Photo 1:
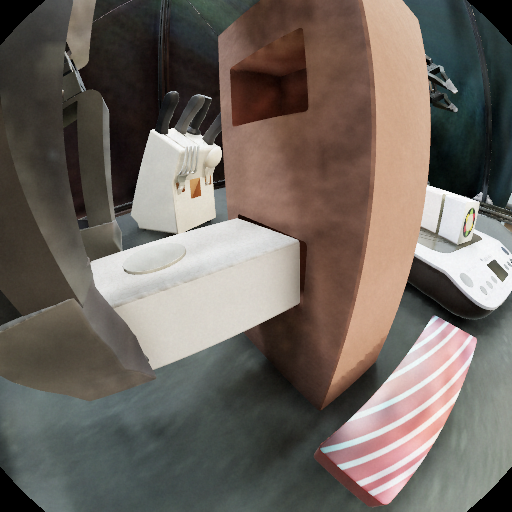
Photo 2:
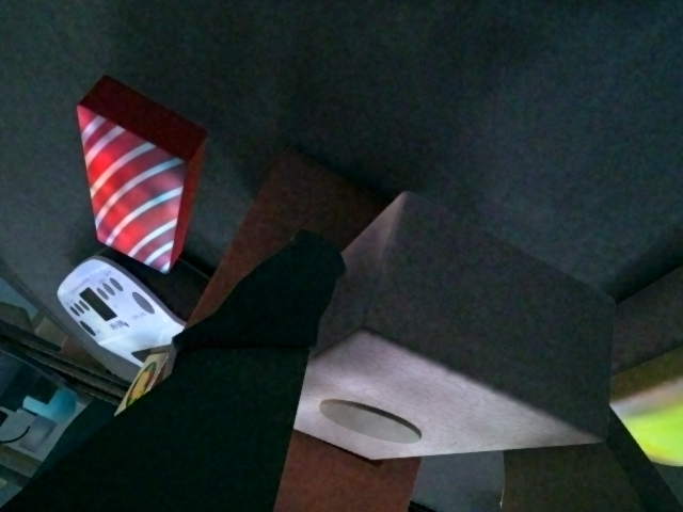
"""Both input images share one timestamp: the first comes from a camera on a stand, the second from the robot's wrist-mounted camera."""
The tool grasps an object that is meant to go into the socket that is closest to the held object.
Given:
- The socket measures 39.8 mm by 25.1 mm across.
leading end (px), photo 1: (266,255)
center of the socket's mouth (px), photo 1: (266,258)
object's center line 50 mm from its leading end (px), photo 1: (122,306)
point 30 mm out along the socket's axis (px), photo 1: (187,284)
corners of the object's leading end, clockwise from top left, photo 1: (238,217), (301,239), (301,304), (244,265)
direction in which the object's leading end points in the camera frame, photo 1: [0.84, -0.29, 0.45]
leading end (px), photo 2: (320,391)
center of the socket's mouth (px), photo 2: (328,386)
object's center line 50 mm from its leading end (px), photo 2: (421,348)
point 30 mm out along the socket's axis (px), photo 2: (377,368)
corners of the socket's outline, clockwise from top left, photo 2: (277,307), (410,374), (380,468), (234,400)
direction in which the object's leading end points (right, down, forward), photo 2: [-0.37, 0.36, 0.86]
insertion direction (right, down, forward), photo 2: [-0.35, 0.34, 0.87]
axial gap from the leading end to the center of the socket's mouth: 0.13 cm
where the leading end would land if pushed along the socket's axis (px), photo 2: (318,391)
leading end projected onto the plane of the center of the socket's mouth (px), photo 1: (269,254)
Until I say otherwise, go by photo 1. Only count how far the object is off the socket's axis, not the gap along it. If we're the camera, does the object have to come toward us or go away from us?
away from us
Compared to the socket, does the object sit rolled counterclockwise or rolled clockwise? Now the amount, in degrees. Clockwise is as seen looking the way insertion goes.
counterclockwise, 3.2 degrees
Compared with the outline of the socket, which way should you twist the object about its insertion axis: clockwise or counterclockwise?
Twist it clockwise.
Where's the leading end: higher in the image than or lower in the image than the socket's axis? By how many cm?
higher, 0.09 cm
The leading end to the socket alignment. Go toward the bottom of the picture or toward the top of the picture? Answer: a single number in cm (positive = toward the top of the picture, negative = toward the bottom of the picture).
-0.09
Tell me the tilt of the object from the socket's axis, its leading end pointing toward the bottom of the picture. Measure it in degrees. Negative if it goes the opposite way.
-1.2
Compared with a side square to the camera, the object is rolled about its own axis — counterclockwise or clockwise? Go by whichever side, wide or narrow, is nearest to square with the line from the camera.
clockwise
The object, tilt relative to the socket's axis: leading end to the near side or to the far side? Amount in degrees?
near side, 1.3 degrees
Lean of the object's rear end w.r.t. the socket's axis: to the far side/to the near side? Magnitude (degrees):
far side, 1.3 degrees
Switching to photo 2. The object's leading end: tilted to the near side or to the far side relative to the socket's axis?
near side
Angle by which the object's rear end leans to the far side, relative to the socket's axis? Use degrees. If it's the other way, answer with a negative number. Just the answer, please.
1.6
